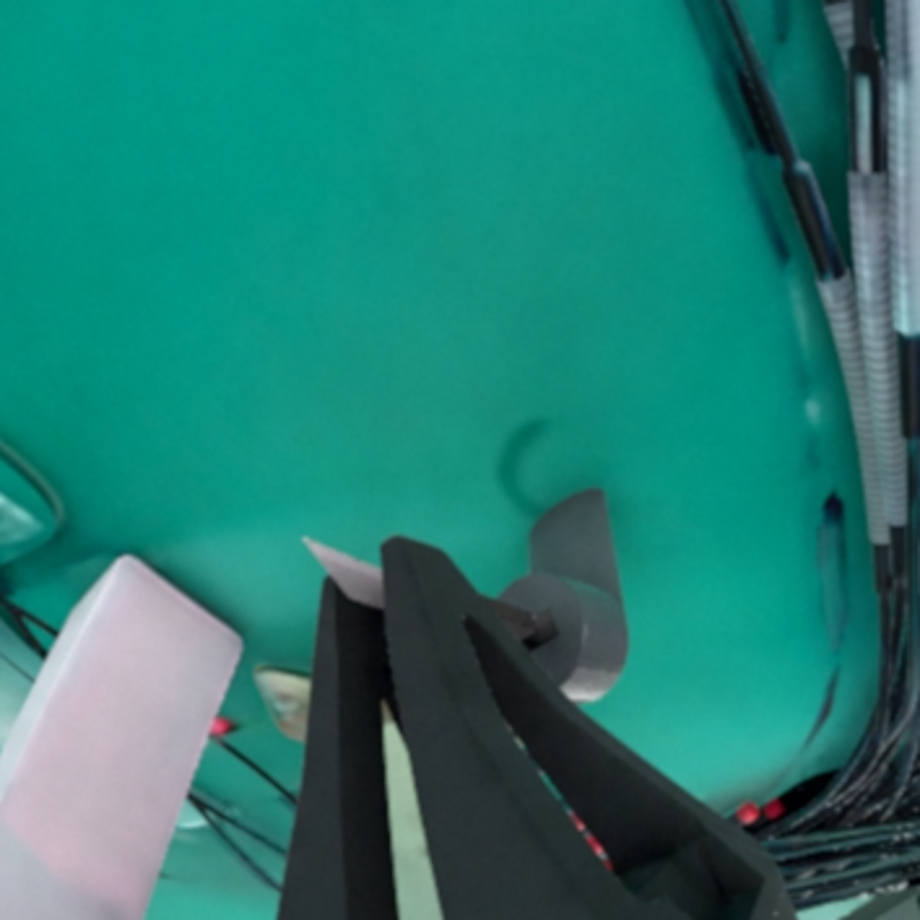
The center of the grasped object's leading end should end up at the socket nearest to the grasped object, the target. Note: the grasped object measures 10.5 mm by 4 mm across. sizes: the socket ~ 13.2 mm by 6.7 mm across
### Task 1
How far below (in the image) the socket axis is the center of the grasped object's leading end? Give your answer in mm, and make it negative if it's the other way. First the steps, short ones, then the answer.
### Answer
Leading end at (516, 633), socket at (530, 635)
Gap along the axis ≈ 3.8 mm
Pushed straight in, it lands at (528, 635)
Its miss has a component of 1.1 px toward the bottom of the picture
Scale that way ≈ 4.79 px/mm
Offset = 1.1 / 4.79 = 0.2 mm
Answer: 0.2
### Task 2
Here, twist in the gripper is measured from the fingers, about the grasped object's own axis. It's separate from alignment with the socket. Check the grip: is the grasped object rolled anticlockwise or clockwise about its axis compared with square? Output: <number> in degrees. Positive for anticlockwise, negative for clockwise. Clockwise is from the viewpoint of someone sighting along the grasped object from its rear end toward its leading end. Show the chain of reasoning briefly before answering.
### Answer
Across its leading end, its midline runs from (513, 625) to (520, 641)
Square in the fingers, that would run from (513, 625) to (520, 641)
So it's rolled about 0°
Answer: 0
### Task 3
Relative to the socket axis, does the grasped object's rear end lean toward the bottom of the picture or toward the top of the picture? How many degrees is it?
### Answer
up, 3°
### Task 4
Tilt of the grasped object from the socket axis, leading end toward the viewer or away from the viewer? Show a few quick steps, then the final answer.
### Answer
If it were straight, the grasped object would be seen about 41° from end-on
It's seen about 30° from end-on
Its rear end leans 41 - 30 = 11° toward the viewer, so its leading end points away from the viewer
Answer: away
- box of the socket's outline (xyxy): [503, 606, 559, 663]
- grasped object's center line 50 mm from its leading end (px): (352, 577)
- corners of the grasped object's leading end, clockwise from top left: (492, 636), (534, 613), (541, 630), (499, 652)
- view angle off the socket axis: 40°
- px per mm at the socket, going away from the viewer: 3.7
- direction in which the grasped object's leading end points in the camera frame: [0.46, 0.44, 0.78]
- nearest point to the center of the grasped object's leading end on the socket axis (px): (518, 632)
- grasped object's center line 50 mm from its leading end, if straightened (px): (308, 581)
